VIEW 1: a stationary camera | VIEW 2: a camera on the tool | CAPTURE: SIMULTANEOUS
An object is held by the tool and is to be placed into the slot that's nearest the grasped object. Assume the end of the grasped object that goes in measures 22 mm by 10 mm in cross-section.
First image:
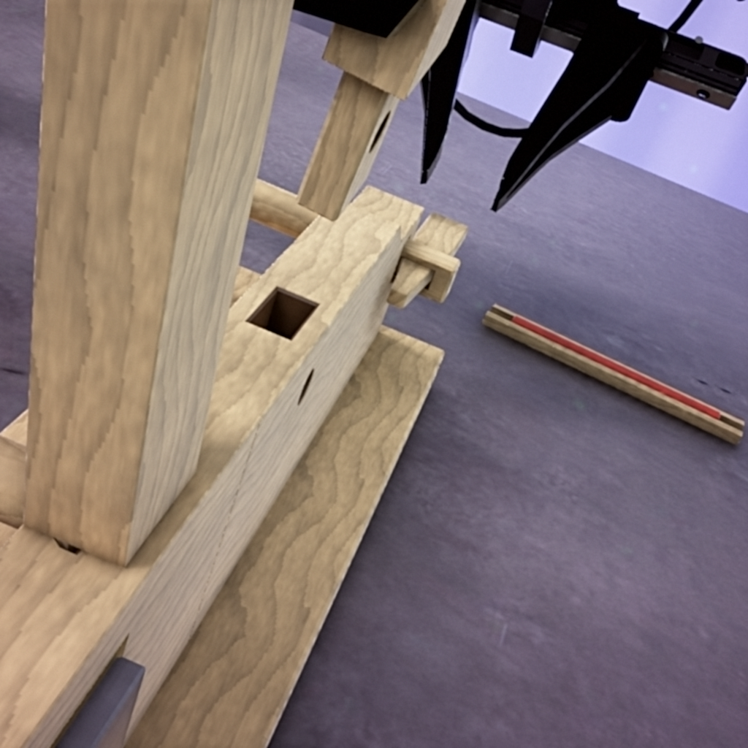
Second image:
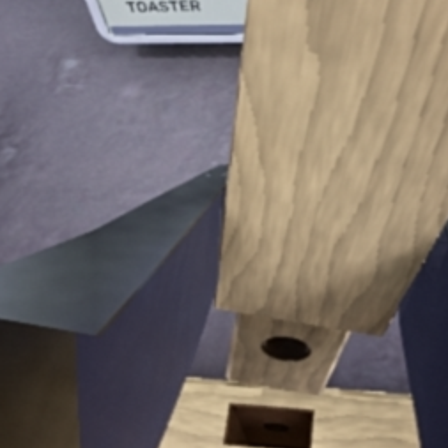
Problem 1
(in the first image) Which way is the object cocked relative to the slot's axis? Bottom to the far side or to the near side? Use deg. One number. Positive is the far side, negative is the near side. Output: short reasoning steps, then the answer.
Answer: If it were straight, the object would be seen about 70° from end-on
It's seen about 56° from end-on
Its back end leans 70 - 56 = 14° to the near side, so its bottom points to the far side
Final answer: 14
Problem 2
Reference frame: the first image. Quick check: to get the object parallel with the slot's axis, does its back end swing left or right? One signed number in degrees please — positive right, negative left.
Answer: -3
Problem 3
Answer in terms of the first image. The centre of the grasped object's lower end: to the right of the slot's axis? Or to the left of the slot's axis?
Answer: Right
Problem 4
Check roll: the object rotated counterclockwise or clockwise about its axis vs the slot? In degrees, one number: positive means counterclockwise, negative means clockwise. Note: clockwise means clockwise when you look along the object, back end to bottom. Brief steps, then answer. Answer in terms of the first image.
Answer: Across its bottom, its midline runs from (311,181) to (350,202)
Matched to the slot, that would run from (311,181) to (350,202)
So it's rolled about 0°
Final answer: 0
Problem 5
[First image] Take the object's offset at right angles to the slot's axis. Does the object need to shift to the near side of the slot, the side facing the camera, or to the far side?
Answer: far
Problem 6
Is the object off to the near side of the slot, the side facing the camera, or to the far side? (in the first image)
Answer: near
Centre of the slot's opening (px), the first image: (284,311)
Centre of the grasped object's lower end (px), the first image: (331,191)
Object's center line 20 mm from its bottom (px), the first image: (360,117)
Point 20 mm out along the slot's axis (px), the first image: (307,238)
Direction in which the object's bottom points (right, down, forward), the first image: [-0.34, 0.68, 0.66]
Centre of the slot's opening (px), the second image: (268,427)
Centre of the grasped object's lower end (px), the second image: (275,369)
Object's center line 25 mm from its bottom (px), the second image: (292,313)
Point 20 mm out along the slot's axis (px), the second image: (260,401)
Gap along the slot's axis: 34.7 mm
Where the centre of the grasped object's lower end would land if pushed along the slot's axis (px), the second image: (286,418)
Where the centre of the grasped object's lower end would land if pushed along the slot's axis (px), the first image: (288,323)
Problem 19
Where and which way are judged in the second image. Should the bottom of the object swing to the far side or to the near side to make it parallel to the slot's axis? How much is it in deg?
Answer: 1 degree to the far side
